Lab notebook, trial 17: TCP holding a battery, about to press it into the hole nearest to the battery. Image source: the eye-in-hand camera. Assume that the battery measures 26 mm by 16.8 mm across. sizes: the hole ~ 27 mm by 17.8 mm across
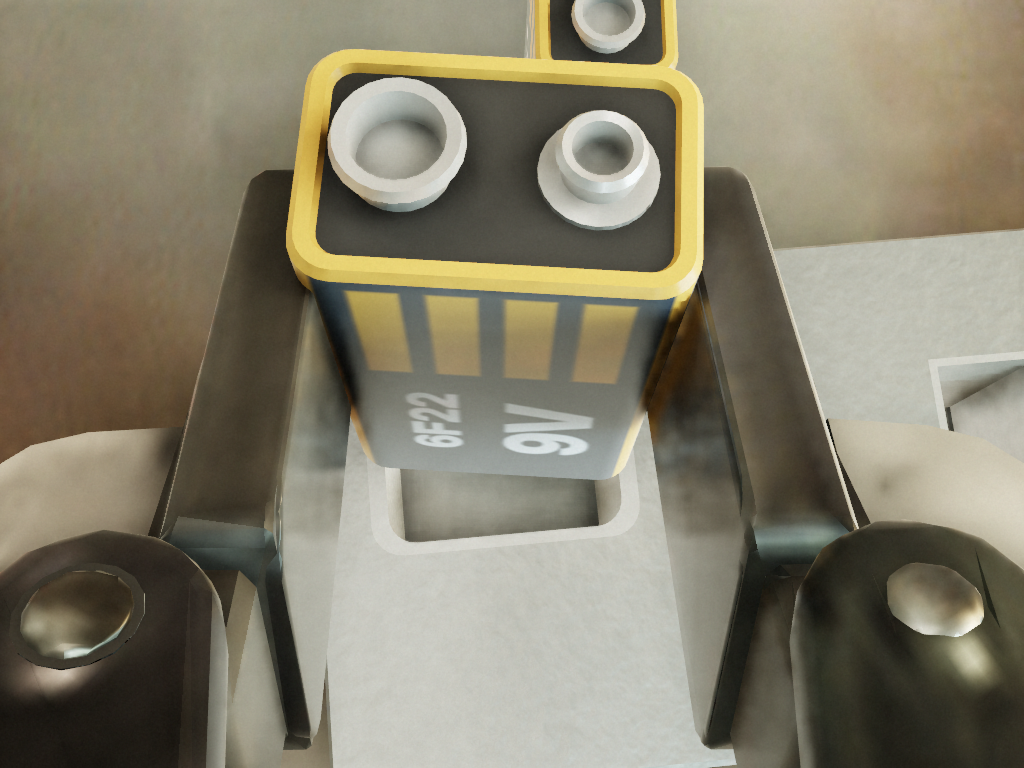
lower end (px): x=498, y=393
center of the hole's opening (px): x=500, y=457
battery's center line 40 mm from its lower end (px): x=499, y=201
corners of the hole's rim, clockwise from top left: x=379, y=393, x=607, y=373, x=624, y=523, x=390, y=545
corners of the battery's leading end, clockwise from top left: x=375, y=307, x=632, y=322, x=628, y=483, x=358, y=468
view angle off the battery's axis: 19 degrees
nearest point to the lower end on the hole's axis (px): x=503, y=420
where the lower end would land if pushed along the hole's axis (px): x=496, y=434
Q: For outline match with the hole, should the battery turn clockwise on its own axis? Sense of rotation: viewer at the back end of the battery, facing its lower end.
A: no
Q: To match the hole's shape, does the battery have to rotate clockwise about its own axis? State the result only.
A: no
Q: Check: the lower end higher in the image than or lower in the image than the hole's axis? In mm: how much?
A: higher, 2.7 mm
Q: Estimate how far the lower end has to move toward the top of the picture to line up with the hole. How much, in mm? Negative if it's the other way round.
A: -2.7
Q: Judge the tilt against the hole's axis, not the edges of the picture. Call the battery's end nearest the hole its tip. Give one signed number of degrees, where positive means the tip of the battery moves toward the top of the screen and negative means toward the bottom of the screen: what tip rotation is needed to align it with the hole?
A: 6
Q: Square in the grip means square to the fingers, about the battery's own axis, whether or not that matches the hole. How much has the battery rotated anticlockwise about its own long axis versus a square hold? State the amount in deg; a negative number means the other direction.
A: -4
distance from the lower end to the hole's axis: 2.8 mm
